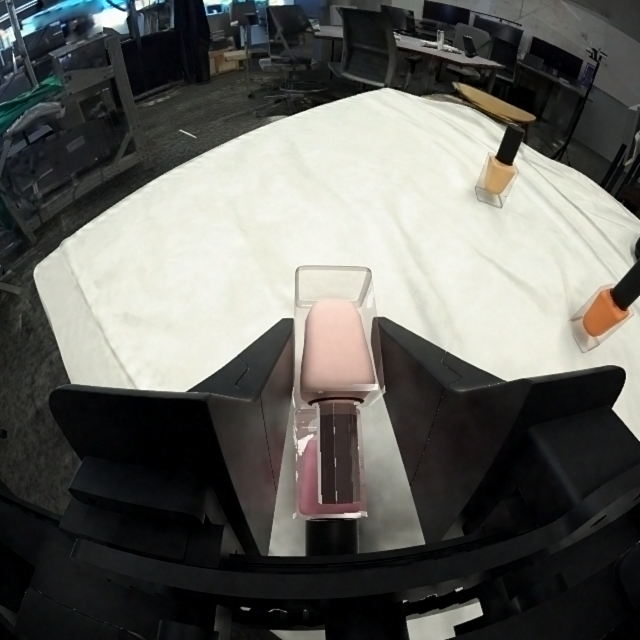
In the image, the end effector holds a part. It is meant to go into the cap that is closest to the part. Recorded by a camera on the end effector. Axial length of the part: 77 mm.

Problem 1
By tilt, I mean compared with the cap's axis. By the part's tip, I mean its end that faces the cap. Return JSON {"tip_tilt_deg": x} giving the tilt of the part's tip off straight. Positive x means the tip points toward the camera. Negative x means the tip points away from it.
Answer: {"tip_tilt_deg": -7}
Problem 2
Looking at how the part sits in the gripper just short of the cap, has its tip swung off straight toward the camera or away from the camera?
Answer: Its tip has swung 7° away from the camera.
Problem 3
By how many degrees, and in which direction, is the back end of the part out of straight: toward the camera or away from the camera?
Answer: 7°, toward the camera
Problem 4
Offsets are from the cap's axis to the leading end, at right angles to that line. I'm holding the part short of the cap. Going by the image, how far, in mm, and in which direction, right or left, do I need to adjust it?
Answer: 2.5 mm, left
